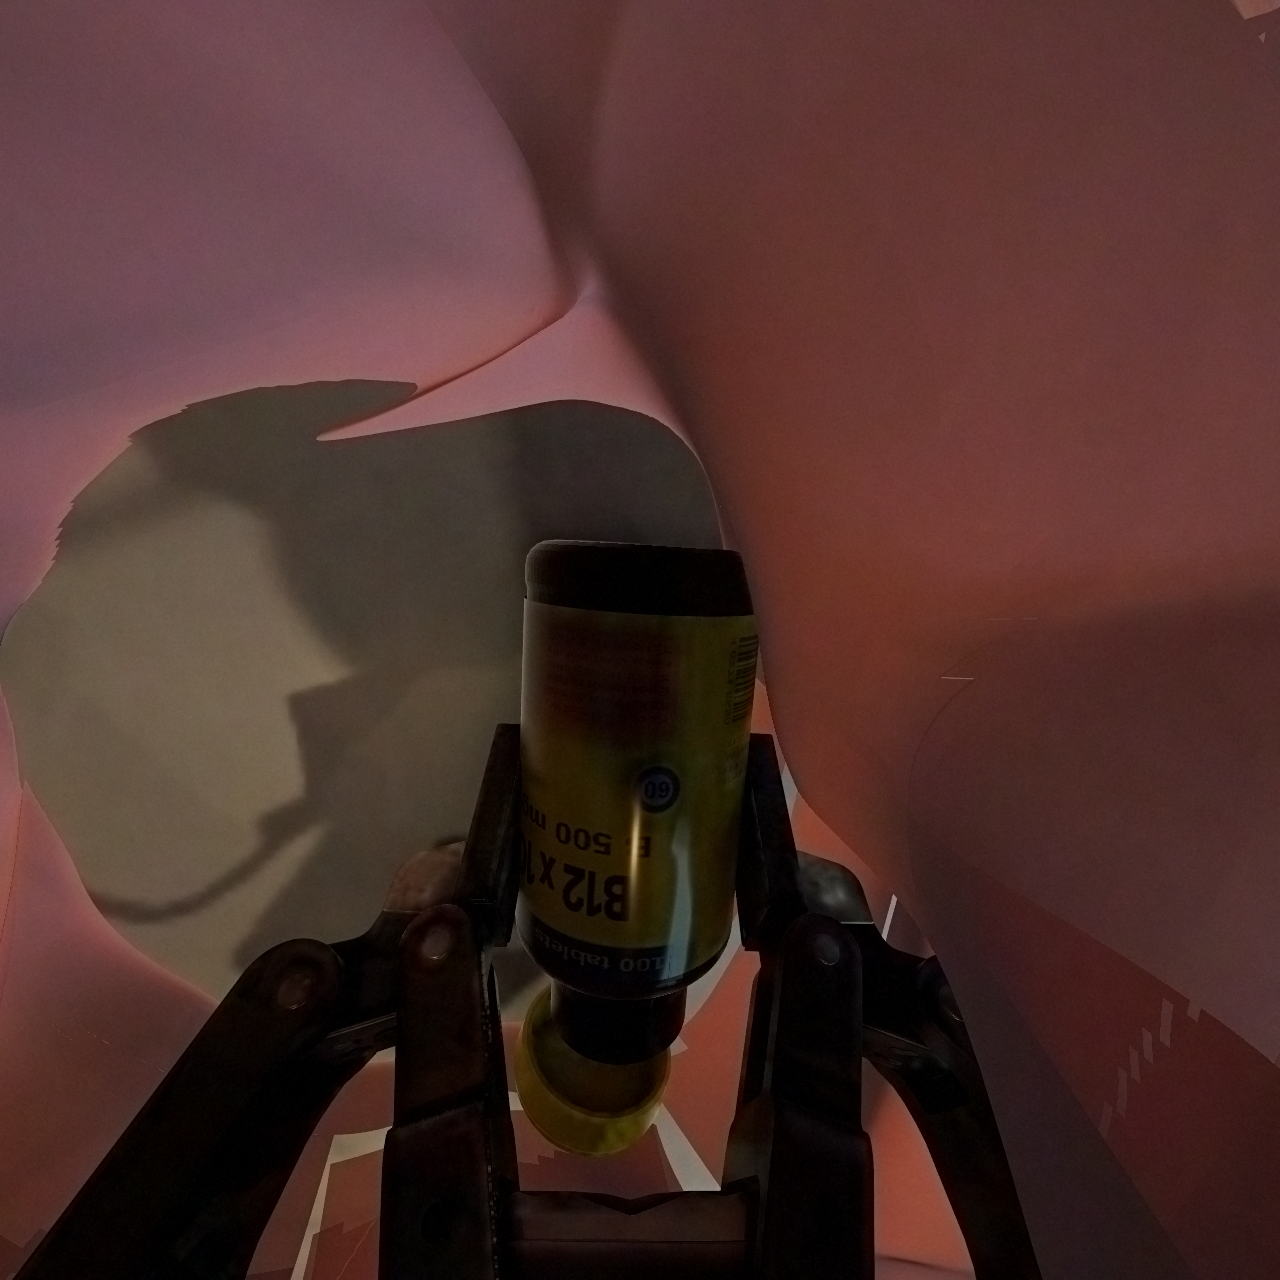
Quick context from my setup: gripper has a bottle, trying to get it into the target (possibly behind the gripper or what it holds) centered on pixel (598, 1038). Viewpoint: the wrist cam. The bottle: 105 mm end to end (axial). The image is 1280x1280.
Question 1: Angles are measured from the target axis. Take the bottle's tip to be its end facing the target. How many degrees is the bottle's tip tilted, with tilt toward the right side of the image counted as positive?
13°
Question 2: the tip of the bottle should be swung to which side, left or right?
left
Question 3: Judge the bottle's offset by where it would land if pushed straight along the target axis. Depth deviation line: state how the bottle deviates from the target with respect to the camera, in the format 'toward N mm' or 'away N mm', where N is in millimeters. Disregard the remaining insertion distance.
toward 10 mm
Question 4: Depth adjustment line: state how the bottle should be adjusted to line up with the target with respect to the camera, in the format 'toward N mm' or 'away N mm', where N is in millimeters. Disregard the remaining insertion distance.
away 10 mm
